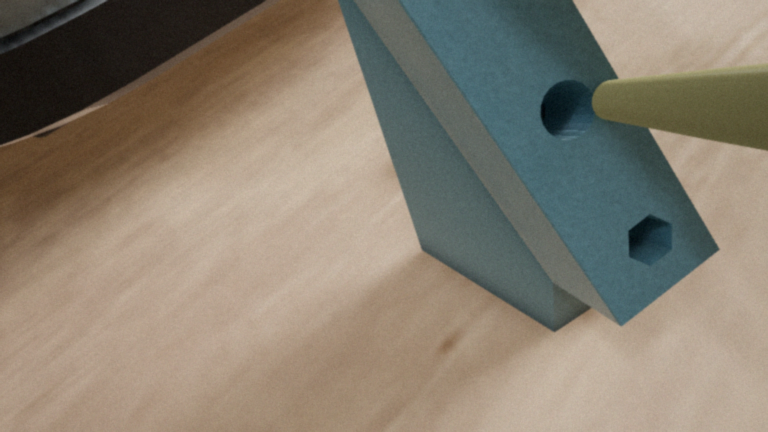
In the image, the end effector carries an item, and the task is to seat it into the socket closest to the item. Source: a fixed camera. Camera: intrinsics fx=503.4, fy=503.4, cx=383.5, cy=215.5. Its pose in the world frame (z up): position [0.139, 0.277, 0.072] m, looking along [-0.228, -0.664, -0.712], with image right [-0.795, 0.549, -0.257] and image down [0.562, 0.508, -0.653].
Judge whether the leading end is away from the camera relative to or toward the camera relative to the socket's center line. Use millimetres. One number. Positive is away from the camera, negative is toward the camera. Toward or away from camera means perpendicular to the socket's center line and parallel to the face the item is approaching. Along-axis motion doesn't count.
+9.6

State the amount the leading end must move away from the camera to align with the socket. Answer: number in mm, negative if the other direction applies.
-9.6

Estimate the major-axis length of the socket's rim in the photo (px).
60 px

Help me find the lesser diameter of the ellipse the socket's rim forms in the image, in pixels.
54 px

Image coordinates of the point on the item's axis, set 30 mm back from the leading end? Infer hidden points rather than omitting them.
(716, 104)

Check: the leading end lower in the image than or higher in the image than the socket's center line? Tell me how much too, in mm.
higher, 1.6 mm

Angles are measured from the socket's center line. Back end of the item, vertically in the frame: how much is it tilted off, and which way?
4°, down

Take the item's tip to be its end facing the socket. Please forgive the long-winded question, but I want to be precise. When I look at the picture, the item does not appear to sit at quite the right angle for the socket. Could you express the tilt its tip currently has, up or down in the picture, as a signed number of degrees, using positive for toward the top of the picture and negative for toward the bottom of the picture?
+4°

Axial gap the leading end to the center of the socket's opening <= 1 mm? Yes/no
yes

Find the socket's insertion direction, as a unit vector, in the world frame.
[-0.21, -0.82, -0.54]

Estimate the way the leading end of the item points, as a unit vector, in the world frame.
[-0.23, -0.85, -0.48]

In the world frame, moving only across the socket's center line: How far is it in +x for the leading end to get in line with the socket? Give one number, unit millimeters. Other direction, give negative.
+9.1

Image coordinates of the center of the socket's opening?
(568, 110)

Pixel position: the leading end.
(609, 99)

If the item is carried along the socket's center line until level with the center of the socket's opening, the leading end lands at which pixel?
(608, 100)

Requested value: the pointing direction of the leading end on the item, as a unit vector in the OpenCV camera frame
[-0.16, -0.25, 0.96]

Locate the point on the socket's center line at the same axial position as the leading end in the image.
(569, 109)

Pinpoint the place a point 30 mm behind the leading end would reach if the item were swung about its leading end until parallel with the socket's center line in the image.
(716, 91)

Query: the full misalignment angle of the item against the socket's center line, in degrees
4°
